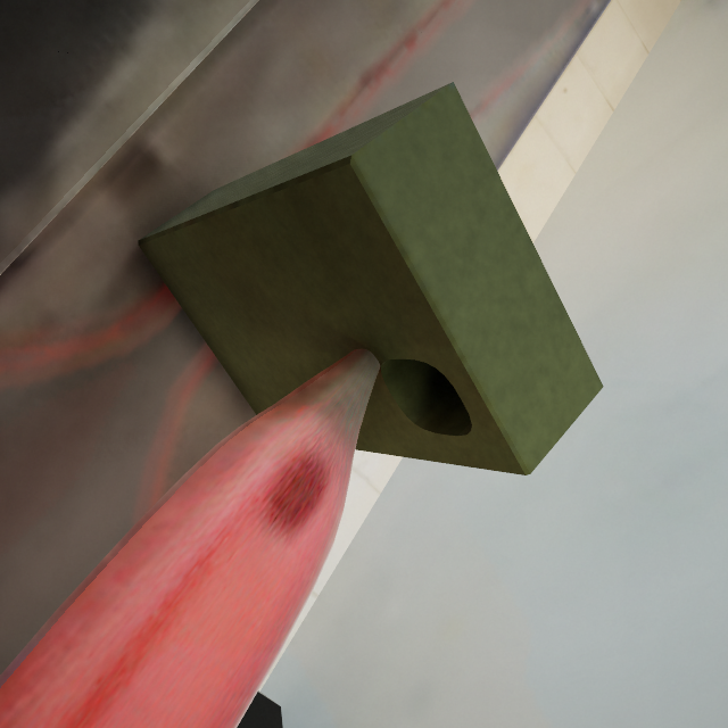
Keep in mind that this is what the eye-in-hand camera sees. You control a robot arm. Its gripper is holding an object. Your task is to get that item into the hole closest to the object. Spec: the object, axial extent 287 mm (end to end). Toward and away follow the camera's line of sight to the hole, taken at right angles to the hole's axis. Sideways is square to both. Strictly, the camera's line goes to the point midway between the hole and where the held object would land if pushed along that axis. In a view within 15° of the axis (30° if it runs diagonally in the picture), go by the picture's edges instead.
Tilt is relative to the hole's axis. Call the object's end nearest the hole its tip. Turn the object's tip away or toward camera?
toward

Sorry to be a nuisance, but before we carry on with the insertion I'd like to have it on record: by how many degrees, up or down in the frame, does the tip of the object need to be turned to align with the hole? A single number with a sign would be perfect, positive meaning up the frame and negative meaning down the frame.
-8°

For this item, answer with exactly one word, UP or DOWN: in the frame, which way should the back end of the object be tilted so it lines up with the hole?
UP

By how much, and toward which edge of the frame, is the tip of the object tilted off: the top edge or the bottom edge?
8° toward the top edge

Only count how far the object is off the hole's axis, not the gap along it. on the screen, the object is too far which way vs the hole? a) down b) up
b

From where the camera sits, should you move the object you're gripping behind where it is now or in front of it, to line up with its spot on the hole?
In front

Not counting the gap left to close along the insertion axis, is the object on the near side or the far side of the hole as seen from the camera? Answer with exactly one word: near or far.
far

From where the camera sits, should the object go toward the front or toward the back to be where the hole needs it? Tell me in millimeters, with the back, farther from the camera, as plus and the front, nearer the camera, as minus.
-3.7 mm
